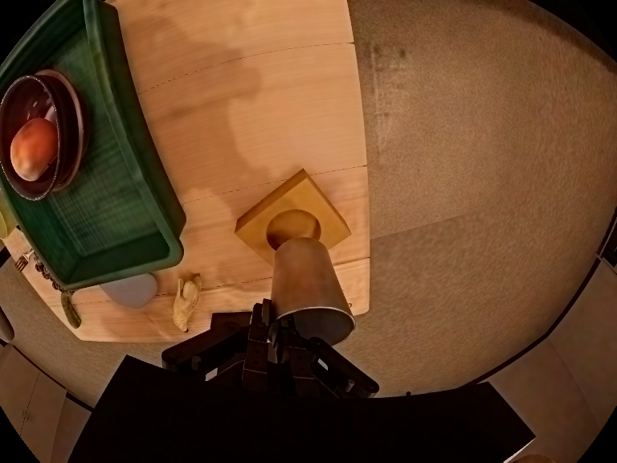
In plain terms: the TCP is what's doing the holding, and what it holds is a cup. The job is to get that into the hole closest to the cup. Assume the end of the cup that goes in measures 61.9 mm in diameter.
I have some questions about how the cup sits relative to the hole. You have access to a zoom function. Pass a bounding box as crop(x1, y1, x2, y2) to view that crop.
crop(220, 210, 400, 390)
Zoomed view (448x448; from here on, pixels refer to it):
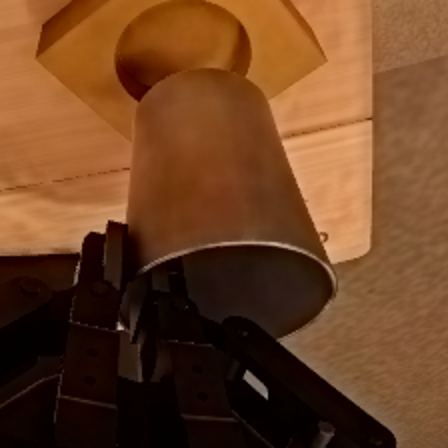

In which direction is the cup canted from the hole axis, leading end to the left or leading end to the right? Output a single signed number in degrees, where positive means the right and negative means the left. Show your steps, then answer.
Leading end at [201, 120]
50 mm back along its center line: [213, 207]
If it were straight, that would be at [216, 203]
The difference has a component of 3.7 px to the left
At about 2.65 px/mm, that's 3.7 / 2.65 = 1.4 mm
Its tail end leans asin(1.4 / 50) = 2° that way, so its leading end points to the right
=> 2

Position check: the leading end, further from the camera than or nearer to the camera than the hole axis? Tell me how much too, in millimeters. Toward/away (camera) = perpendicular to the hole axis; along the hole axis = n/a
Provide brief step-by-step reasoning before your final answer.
Leading end at [201, 120], hole at [183, 59]
Gap along the axis ≈ 36.9 mm
Pushed straight in, it lands at [193, 72]
Its miss has a component of 14.0 px further from the camera
Scale that way ≈ 1.7 px/mm
Offset = 14.0 / 1.7 = 8.2 mm
=> 8.2 mm further

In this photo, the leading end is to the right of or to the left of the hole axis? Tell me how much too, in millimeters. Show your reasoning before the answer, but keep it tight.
Leading end at [201, 120], hole at [183, 59]
Gap along the axis ≈ 36.9 mm
Pushed straight in, it lands at [193, 72]
Its miss has a component of 8.4 px to the right
Scale that way ≈ 2.07 px/mm
Offset = 8.4 / 2.07 = 4.1 mm
=> 4.1 mm right
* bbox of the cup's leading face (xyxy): [134, 66, 268, 166]
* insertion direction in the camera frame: [-0.13, -0.55, 0.83]
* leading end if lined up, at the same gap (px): [190, 107]
